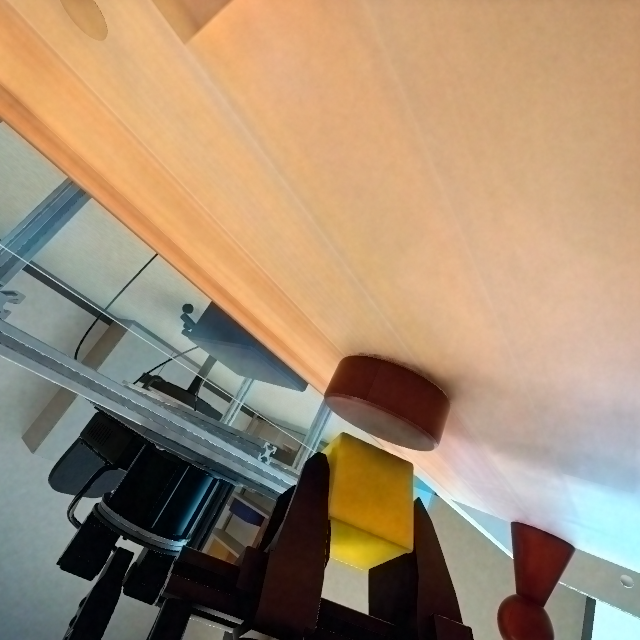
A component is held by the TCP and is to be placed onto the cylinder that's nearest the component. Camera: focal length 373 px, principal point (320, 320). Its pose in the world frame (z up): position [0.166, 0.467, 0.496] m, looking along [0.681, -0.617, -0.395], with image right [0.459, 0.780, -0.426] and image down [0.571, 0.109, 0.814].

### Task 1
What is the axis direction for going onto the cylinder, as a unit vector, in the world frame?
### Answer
[0.00, 0.00, -1.00]
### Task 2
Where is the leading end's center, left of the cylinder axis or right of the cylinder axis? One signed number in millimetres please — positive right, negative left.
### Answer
-0.9
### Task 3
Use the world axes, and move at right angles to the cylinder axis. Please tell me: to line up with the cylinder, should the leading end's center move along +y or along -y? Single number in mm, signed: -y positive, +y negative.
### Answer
-8.6
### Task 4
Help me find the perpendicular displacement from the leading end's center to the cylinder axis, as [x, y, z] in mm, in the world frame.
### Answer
[-14.7, 8.6, 0.0]
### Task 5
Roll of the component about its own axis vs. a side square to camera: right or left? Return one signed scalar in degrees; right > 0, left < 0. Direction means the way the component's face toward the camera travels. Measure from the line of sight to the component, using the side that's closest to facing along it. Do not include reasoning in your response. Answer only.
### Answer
26
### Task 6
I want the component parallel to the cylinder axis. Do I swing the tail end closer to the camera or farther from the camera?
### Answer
farther
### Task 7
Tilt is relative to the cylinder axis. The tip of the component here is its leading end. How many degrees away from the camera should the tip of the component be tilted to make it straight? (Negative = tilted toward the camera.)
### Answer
-24°
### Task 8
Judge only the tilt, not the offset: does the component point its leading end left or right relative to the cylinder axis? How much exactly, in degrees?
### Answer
13° left
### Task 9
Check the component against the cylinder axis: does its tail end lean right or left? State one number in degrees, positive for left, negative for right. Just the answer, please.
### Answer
-13
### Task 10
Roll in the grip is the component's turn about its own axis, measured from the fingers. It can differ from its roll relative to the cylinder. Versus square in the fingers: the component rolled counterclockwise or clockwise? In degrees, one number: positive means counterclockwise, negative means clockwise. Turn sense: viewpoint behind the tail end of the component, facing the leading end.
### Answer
0
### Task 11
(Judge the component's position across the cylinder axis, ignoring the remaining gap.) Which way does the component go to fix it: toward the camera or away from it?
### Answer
Toward the camera, 17.0 mm.
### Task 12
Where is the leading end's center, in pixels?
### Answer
(359, 462)
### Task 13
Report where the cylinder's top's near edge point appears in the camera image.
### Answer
(382, 411)
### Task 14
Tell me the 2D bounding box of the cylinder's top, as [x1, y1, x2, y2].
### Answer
[322, 396, 436, 452]
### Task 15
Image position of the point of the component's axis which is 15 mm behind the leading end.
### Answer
(354, 502)
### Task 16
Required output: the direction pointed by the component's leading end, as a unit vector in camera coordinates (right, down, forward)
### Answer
[0.19, -0.63, 0.76]
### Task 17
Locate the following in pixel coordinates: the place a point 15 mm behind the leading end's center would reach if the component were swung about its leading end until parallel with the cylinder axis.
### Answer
(343, 502)
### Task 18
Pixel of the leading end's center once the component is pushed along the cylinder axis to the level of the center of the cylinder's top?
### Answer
(370, 433)
